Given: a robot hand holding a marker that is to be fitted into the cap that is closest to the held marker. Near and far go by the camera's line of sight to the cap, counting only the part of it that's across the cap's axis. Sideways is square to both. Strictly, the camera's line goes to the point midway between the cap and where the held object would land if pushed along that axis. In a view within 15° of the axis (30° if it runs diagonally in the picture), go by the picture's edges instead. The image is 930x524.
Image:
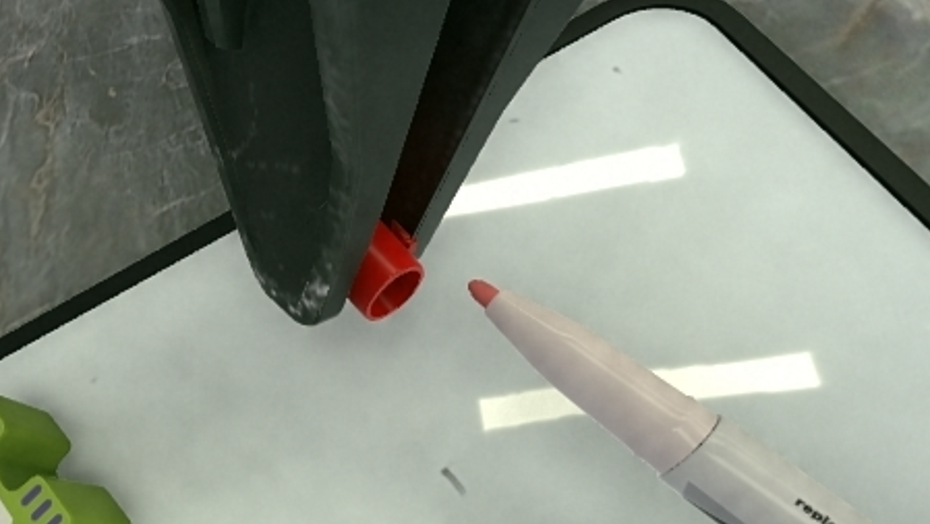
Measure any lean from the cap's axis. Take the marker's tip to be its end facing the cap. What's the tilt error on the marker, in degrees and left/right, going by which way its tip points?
9° left
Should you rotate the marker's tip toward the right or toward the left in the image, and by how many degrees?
Toward the right, 9°
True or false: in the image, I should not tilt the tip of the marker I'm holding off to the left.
True
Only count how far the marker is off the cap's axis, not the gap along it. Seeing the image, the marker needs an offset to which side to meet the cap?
The left
